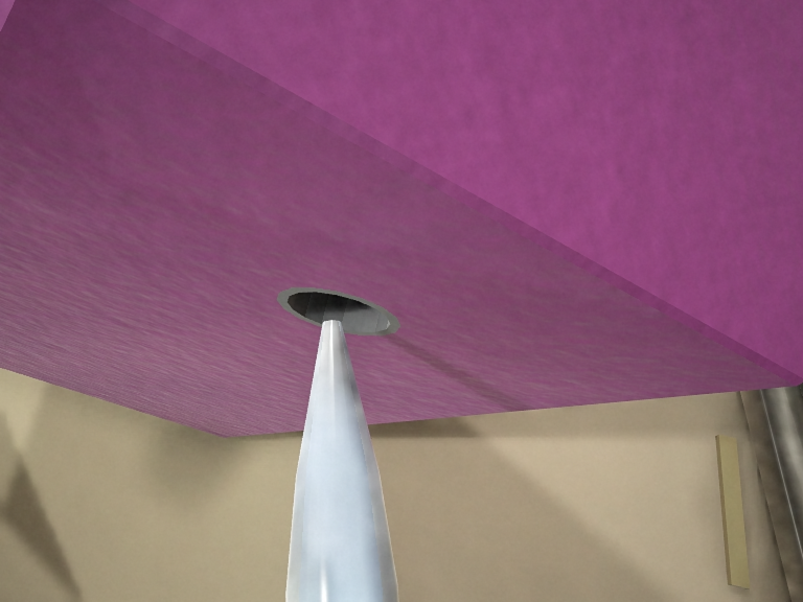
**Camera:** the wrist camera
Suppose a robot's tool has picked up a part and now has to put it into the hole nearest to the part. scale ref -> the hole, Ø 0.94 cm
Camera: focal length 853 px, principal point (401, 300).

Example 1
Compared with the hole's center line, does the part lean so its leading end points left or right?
left
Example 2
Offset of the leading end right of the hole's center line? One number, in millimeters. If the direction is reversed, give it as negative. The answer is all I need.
0
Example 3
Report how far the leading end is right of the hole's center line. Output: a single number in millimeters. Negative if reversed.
0
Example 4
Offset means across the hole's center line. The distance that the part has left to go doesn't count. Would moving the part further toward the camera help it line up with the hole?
No
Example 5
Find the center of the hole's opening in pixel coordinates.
(338, 313)
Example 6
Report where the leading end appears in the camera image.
(331, 322)
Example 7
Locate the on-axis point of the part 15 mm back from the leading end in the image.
(338, 499)
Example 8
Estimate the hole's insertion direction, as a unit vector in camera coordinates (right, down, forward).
[0.21, -0.92, 0.34]
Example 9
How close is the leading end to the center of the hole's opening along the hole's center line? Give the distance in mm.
2 mm
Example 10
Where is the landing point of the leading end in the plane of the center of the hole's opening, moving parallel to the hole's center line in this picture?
(336, 305)
